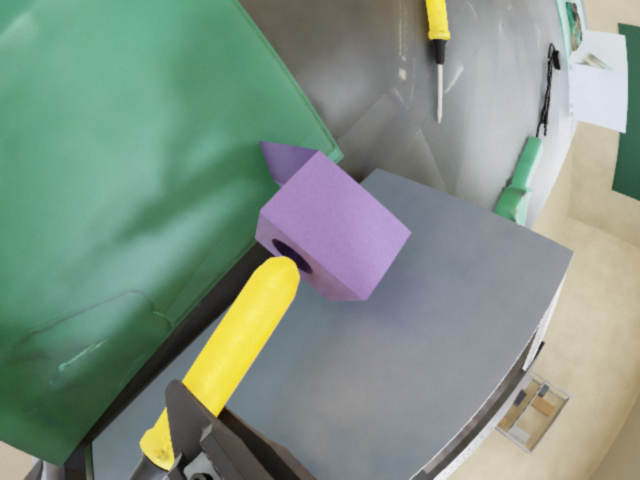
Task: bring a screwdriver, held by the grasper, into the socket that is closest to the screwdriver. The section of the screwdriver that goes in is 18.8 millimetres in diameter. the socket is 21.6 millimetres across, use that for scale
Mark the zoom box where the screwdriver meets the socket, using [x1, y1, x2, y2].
[170, 180, 360, 370]
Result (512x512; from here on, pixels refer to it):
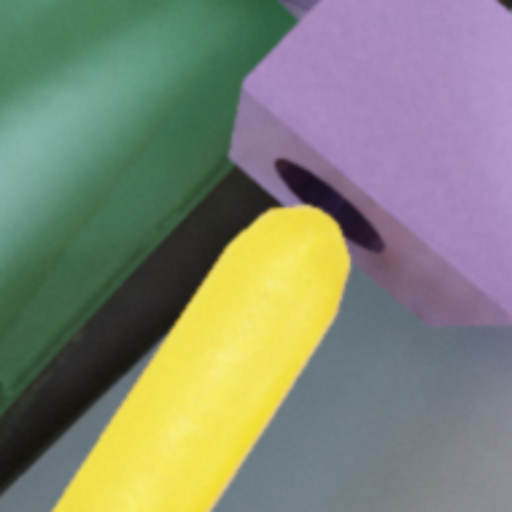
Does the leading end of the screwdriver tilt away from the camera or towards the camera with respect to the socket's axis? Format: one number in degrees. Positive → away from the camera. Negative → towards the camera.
8
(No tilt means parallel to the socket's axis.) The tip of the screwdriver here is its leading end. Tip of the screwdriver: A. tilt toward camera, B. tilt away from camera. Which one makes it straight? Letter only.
A
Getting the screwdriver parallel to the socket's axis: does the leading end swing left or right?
Right
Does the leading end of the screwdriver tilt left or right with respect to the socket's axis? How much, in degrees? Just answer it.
Left, 5 degrees
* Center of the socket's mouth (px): [328, 207]
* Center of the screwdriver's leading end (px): [321, 220]
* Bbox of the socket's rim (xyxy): [273, 158, 385, 252]
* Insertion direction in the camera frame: [0.60, -0.73, 0.33]
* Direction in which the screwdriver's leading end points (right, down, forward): [0.49, -0.74, 0.46]
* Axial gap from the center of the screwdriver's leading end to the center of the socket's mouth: 2 mm
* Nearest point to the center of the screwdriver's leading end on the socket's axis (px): [319, 218]
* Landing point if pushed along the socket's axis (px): [331, 208]
